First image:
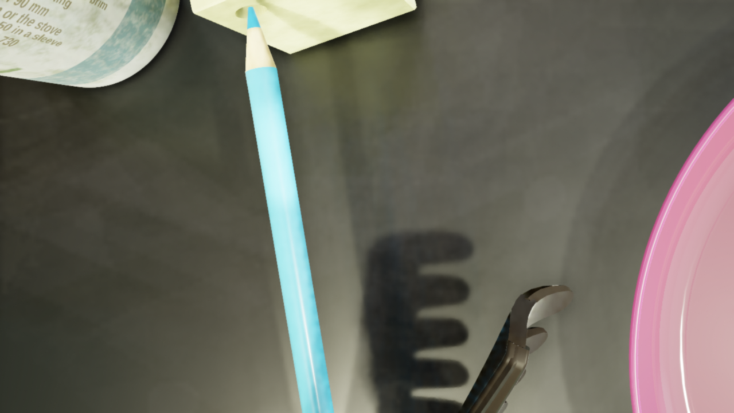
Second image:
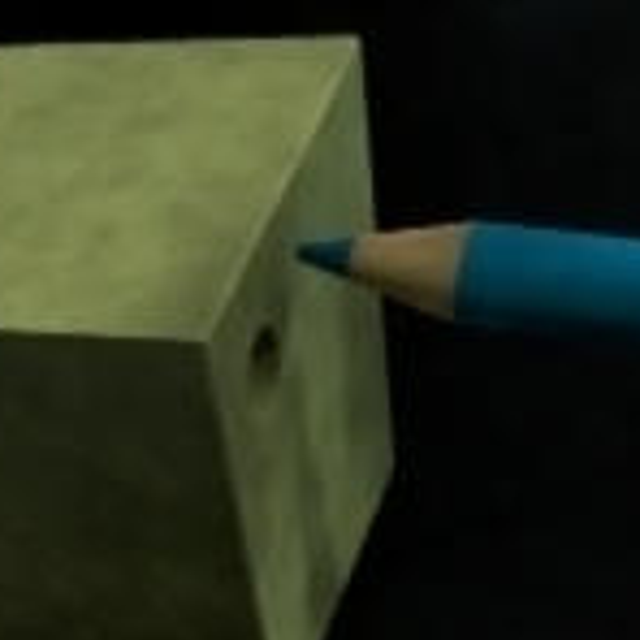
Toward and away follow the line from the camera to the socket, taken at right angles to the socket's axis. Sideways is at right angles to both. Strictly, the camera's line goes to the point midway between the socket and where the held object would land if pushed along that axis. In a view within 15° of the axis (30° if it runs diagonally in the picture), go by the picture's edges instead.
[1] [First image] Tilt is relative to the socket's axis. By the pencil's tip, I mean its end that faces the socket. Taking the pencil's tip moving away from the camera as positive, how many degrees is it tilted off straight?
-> -4°

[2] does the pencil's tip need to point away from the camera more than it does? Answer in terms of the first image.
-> yes

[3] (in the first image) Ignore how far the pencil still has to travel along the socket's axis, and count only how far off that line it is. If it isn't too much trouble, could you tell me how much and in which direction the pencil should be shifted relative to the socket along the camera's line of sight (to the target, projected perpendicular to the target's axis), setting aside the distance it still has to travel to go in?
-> 9.3 mm away from the camera

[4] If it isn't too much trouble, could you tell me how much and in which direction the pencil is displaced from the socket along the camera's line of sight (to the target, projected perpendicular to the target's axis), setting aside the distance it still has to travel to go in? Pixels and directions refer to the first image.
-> 9.3 mm toward the camera

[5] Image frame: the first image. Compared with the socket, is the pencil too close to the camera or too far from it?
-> Too close

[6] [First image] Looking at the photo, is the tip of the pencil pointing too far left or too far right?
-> It's pointing too far right.
